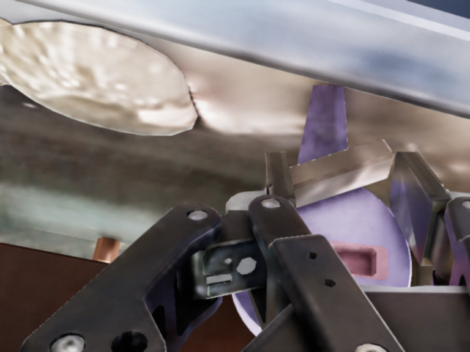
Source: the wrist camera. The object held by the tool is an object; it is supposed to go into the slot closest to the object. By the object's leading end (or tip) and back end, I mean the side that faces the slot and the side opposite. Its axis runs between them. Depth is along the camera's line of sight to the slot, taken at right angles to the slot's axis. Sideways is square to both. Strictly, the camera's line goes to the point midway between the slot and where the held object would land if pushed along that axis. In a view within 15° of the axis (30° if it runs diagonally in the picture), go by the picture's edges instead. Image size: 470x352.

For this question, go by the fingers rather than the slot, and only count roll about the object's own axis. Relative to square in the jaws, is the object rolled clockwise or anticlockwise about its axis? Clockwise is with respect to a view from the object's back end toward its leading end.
anticlockwise

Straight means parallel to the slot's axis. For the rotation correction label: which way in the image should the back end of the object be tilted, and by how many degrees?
Right, 3°

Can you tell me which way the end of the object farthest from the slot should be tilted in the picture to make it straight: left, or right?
Right

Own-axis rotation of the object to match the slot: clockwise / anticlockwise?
clockwise

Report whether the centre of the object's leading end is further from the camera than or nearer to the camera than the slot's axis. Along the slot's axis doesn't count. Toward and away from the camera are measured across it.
further

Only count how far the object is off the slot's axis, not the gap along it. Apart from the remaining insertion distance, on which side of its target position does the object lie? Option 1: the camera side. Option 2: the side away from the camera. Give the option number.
2

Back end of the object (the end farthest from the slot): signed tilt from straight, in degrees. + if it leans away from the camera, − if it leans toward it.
9°

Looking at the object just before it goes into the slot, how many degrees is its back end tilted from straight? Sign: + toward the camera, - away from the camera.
-9°
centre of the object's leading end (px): (334, 185)
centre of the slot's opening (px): (317, 255)
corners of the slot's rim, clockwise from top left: (261, 235), (376, 248), (376, 276), (258, 262)
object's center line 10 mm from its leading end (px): (338, 168)
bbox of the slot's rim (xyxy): [258, 235, 376, 276]
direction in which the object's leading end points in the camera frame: [0.04, 0.58, 0.81]
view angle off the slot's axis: 18 degrees
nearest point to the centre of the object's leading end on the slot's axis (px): (318, 252)
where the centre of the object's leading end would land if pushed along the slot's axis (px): (333, 189)
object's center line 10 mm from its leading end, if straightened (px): (338, 172)
